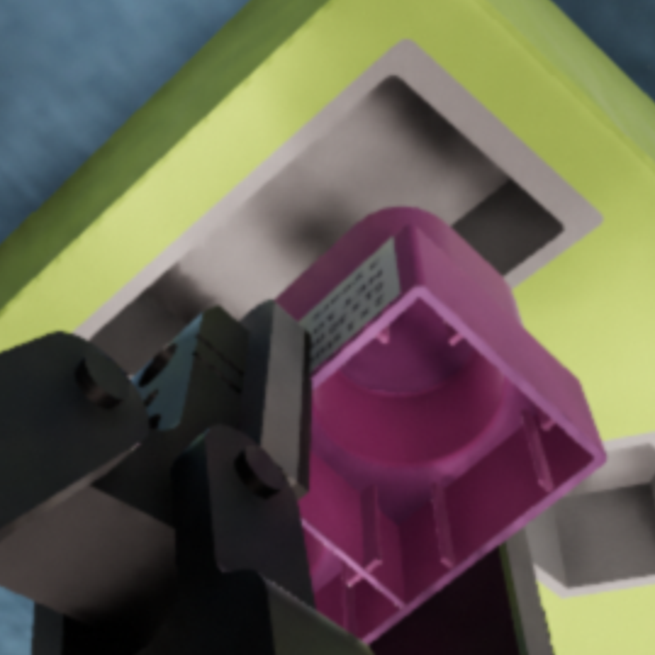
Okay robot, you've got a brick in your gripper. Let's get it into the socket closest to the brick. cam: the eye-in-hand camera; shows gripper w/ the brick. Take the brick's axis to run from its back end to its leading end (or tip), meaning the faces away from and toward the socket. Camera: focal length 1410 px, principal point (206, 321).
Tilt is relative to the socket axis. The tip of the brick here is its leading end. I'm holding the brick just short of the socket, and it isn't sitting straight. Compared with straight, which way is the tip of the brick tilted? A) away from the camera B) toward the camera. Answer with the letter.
A

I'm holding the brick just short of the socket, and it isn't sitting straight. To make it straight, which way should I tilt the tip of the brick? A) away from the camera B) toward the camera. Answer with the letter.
B

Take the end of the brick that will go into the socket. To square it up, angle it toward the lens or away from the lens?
Toward the lens
